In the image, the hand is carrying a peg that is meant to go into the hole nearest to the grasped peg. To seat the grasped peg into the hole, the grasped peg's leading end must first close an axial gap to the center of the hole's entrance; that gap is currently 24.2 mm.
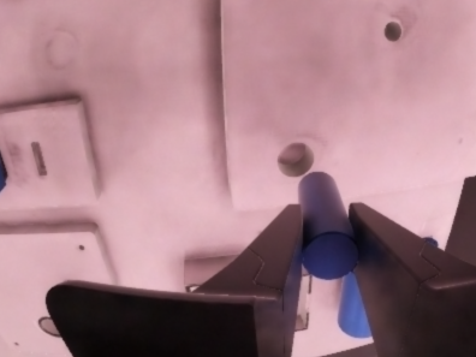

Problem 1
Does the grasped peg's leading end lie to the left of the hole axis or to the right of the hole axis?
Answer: Right
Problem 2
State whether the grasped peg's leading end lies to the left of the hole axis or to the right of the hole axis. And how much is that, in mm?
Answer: 2.3 mm right
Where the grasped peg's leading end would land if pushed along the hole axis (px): (300,164)
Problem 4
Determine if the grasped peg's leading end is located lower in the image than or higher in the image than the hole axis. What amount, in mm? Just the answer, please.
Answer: 2.3 mm lower
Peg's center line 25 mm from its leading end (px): (323,217)
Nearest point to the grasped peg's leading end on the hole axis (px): (312,185)
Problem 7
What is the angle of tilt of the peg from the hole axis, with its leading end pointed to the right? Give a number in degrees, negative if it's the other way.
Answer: +14
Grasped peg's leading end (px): (317,189)
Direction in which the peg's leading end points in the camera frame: [0.01, -0.25, 0.97]
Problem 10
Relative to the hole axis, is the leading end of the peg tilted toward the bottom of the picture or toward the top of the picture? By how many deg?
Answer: 8 degrees down
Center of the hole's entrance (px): (296,160)
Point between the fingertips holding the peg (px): (320,218)
